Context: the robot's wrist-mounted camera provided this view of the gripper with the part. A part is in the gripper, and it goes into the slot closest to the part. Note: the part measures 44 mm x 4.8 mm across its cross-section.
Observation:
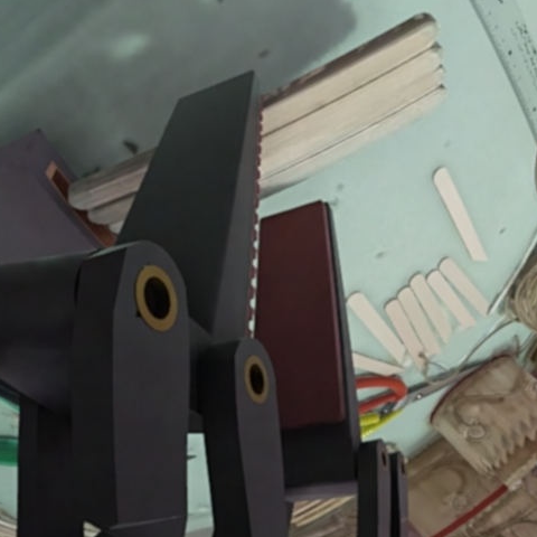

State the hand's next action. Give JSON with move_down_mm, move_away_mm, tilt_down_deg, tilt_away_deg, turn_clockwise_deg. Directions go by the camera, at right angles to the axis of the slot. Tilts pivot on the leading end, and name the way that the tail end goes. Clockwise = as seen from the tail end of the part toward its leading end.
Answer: {"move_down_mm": 0.6, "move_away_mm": -0.5, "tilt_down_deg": -1, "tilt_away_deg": 1, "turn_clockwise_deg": 24}

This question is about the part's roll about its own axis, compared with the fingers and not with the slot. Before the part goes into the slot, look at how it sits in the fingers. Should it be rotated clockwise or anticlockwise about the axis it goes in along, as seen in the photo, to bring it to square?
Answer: It should be rotated clockwise.

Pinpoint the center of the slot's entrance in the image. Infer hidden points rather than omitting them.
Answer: [97, 228]

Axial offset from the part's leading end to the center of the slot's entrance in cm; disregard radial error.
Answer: 0.3 cm

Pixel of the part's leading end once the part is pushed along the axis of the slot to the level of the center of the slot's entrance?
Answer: [97, 226]
